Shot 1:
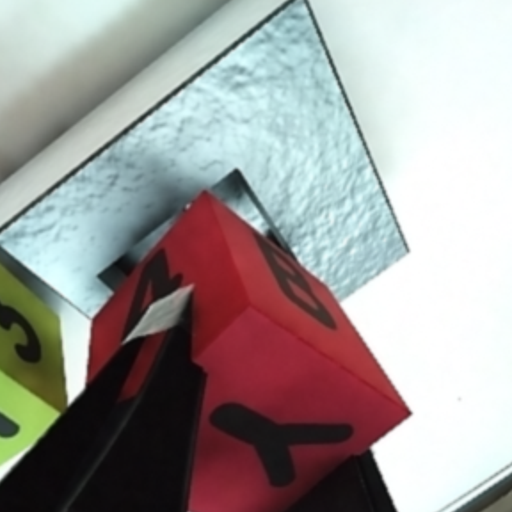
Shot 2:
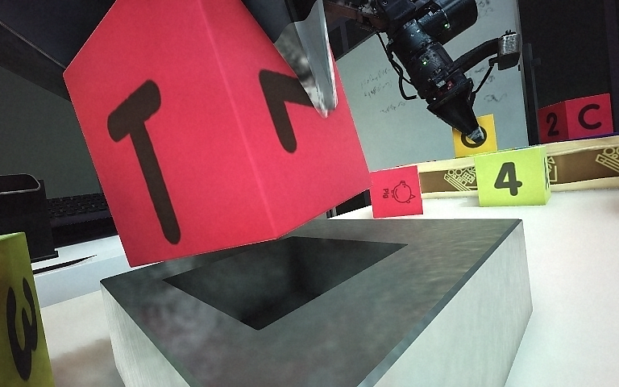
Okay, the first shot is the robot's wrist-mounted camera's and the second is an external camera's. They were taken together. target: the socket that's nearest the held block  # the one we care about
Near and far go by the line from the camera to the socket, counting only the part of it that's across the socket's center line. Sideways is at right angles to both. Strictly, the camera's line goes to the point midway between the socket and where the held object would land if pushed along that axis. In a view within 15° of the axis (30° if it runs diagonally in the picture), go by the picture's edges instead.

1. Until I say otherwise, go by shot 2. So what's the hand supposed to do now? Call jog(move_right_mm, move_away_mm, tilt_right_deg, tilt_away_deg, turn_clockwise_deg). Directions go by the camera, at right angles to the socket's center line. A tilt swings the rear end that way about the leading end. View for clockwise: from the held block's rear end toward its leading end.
jog(3.7, 0.4, 9, -2, 15)
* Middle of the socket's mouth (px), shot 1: [212, 276]
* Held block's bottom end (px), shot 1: [212, 301]
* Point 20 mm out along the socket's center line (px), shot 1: [234, 315]
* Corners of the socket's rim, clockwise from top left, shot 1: [94, 275], [237, 166], [309, 277], [192, 363]
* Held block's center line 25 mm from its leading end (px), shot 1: [228, 358]
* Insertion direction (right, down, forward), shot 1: [-0.32, -0.54, 0.77]
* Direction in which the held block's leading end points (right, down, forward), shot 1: [-0.18, -0.53, 0.83]
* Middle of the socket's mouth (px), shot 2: [283, 262]
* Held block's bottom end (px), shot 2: [263, 223]
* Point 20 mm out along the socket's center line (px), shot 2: [272, 193]
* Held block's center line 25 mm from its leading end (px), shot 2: [235, 137]
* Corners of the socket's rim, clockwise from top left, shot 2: [160, 279], [292, 236], [409, 244], [258, 331]
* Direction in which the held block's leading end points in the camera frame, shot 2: [0.30, 0.95, 0.04]
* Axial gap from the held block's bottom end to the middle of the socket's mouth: 11.9 mm
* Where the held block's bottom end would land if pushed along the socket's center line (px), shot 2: [270, 265]
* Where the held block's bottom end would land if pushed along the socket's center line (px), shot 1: [200, 279]

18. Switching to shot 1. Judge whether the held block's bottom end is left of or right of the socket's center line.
Left

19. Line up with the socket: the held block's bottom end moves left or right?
Right
